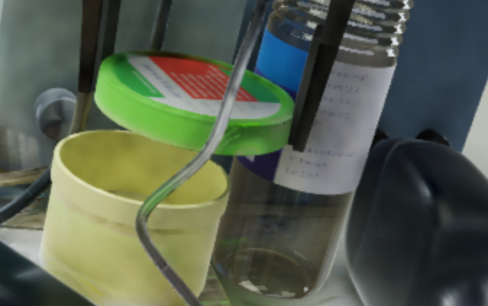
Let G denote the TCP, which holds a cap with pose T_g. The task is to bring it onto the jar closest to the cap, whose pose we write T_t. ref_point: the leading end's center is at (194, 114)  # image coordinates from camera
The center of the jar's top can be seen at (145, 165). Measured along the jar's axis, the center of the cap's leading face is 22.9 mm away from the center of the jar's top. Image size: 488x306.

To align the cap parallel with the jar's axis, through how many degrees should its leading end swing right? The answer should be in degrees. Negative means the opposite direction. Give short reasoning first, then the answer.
Leading end at (194, 114)
10 mm back along its center line: (199, 88)
If it were straight, that would be at (199, 89)
The difference has a component of 0.4 px left
At about 2.82 px/mm, that's 0.4 / 2.82 = 0.1 mm
Its top leans asin(0.1 / 10) = 1° that way, so its leading end points right
Answer: -1
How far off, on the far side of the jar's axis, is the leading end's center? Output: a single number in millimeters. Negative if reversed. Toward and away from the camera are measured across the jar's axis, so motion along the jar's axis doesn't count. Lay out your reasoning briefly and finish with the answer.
Leading end at (194, 114), jar at (145, 165)
Gap along the axis ≈ 22.9 mm
Pushed straight on, it lands at (181, 171)
Its miss has a component of 2.4 px farther from the camera
Scale that way ≈ 1.06 px/mm
Offset = 2.4 / 1.06 = 2.3 mm
Answer: 2.3
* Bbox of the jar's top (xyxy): [56, 129, 231, 207]
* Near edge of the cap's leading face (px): (188, 150)
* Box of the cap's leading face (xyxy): [95, 78, 289, 156]
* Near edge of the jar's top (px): (135, 202)
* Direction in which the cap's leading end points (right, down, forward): [-0.25, 0.88, 0.40]
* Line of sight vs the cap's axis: 71°
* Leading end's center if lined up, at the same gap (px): (157, 108)
